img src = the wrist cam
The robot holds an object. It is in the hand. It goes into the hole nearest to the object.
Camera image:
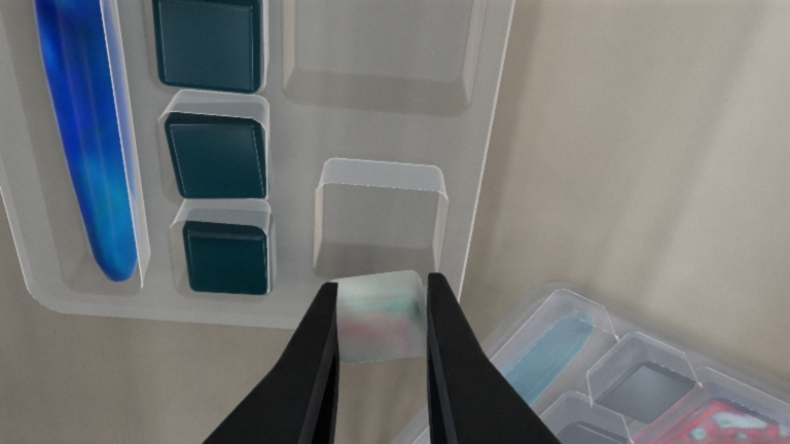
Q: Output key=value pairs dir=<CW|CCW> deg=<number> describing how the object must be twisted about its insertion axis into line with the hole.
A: dir=CW deg=15

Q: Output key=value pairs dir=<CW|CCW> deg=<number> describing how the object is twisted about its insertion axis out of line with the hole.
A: dir=CCW deg=15

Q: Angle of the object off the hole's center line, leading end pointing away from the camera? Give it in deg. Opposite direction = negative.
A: 0

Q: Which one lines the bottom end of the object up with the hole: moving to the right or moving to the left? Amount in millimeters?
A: 0.6 mm left

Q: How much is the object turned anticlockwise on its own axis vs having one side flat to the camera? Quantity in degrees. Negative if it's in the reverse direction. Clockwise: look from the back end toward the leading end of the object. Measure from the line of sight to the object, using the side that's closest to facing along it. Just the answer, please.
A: 12

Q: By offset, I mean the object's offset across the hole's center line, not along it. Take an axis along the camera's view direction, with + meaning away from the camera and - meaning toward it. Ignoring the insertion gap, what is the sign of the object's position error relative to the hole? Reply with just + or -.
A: +

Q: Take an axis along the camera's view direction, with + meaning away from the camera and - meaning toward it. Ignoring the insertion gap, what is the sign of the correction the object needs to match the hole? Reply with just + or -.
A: -

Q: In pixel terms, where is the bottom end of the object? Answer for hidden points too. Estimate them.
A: (378, 301)

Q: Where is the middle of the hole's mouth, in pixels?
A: (378, 237)

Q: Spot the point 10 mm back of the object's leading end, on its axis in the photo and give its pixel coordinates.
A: (377, 334)

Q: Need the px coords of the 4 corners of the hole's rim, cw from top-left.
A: (315, 182), (451, 193), (436, 287), (312, 277)

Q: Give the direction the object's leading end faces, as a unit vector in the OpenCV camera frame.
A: [0.01, -0.61, 0.79]

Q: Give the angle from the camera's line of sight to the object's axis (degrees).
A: 43

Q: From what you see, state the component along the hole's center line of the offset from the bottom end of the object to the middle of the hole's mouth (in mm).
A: 10.7

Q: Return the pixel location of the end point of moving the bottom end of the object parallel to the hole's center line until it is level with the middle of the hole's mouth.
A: (379, 270)

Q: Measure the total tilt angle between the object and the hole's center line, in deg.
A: 0
